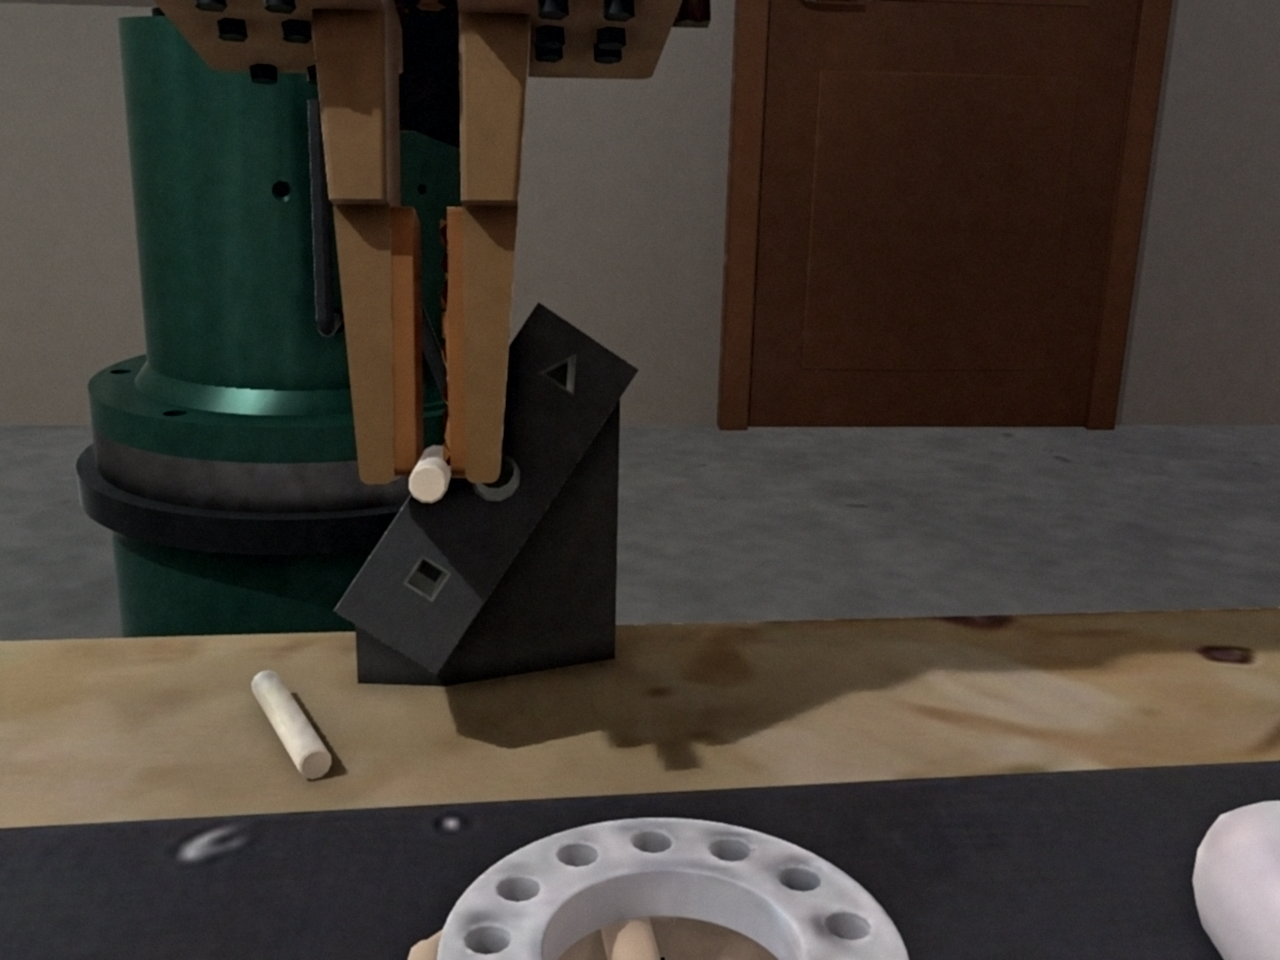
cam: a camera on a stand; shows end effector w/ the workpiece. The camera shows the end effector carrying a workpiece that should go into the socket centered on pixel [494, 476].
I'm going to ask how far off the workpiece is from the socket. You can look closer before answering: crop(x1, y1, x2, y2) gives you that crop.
crop(320, 310, 550, 540)
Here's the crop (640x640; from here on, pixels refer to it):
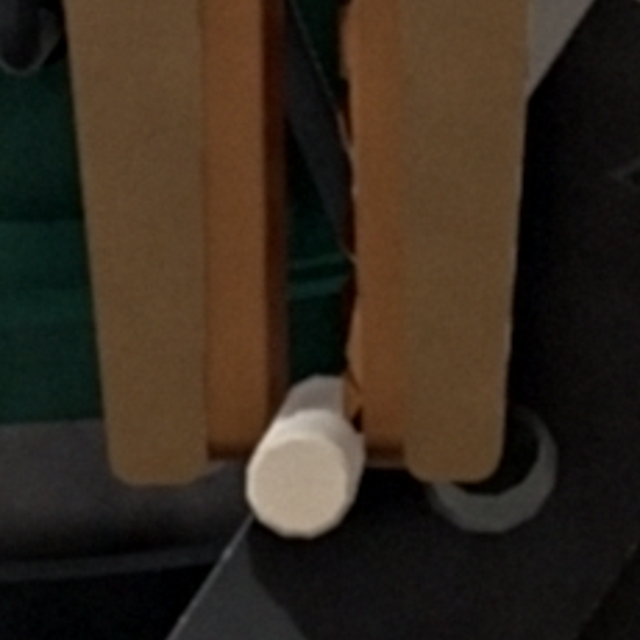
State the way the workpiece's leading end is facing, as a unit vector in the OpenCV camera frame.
[-0.11, -0.13, 0.99]
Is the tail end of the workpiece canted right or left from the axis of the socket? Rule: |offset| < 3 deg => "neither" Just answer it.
neither
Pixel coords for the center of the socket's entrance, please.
(486, 462)
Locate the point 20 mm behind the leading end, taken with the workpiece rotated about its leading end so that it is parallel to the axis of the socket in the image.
(306, 452)
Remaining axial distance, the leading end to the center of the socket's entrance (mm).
Can't tell exactly from nearly end-on: about 0 to 8 mm. A side view would help.
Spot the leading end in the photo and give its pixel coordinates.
(325, 422)
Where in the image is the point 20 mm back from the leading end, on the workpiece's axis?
(304, 474)
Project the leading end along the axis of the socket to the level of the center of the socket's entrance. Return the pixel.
(326, 421)
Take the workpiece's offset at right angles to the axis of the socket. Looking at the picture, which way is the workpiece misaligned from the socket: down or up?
Up
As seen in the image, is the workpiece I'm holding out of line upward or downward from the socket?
upward
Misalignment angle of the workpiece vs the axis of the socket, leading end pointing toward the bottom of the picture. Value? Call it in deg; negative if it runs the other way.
-3
